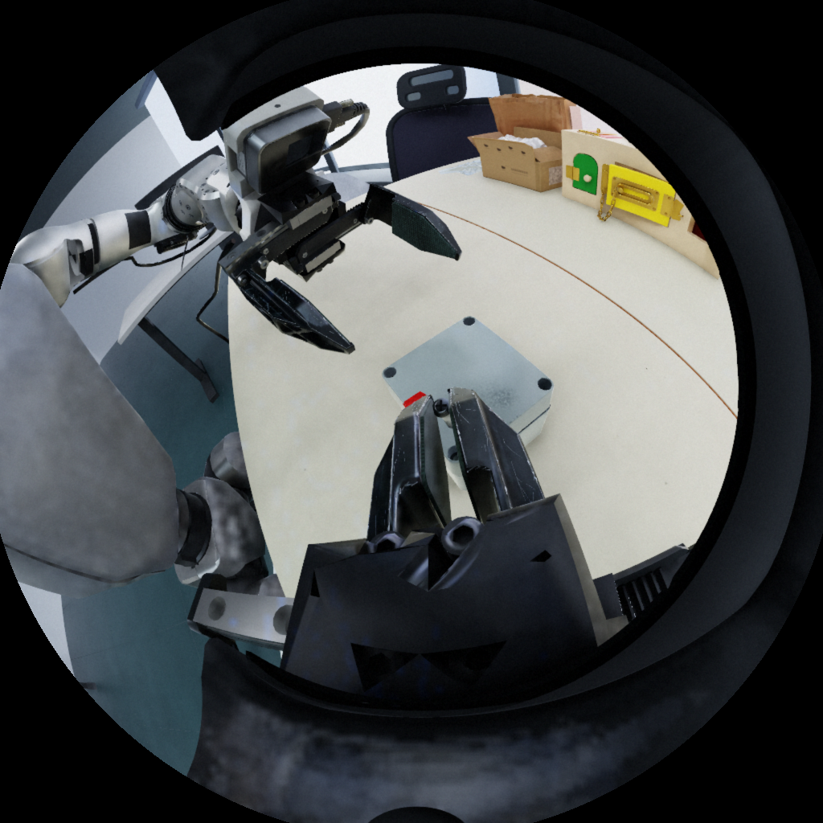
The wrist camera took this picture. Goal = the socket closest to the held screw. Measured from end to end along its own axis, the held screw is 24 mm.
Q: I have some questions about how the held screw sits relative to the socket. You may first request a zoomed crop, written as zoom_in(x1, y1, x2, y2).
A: zoom_in(410, 350, 540, 480)
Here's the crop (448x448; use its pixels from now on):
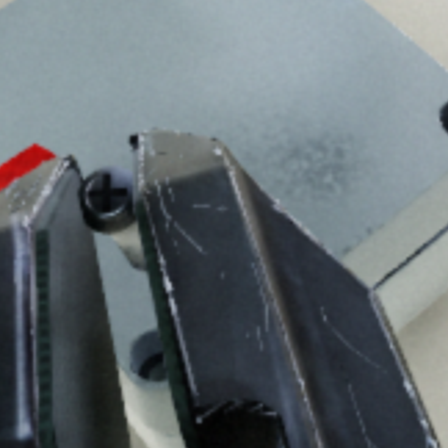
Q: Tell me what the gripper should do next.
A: Swing the held screw's rear end 5.5° right and 9.5° away from the camera, pivoting on its bottom. Shift the held screw 2.0 mm left and 2.3 mm toward the camera. Then push it straight in.
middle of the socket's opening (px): (157, 354)
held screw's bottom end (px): (146, 257)
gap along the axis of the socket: 25.7 mm
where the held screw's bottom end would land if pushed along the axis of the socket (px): (167, 336)
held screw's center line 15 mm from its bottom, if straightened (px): (130, 197)
